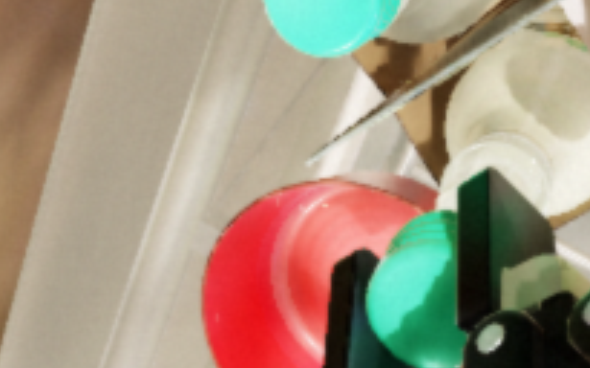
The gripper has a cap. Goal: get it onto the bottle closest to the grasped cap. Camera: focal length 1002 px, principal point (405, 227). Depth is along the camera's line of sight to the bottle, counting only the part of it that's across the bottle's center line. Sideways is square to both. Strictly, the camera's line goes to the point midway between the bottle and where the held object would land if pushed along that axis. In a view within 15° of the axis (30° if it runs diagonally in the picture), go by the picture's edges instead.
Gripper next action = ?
Swing the cap's tail end 4 deg to the left, pivoting on its leading end. Then push it straight on.
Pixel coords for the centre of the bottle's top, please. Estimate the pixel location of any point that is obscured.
(478, 222)
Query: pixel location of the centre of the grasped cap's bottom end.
(452, 269)
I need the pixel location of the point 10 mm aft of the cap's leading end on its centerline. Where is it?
(442, 294)
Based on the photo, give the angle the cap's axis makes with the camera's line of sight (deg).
29
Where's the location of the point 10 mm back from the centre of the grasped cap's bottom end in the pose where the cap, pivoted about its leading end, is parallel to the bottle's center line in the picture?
(439, 292)
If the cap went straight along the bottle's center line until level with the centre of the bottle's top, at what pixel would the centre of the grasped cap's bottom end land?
(480, 222)
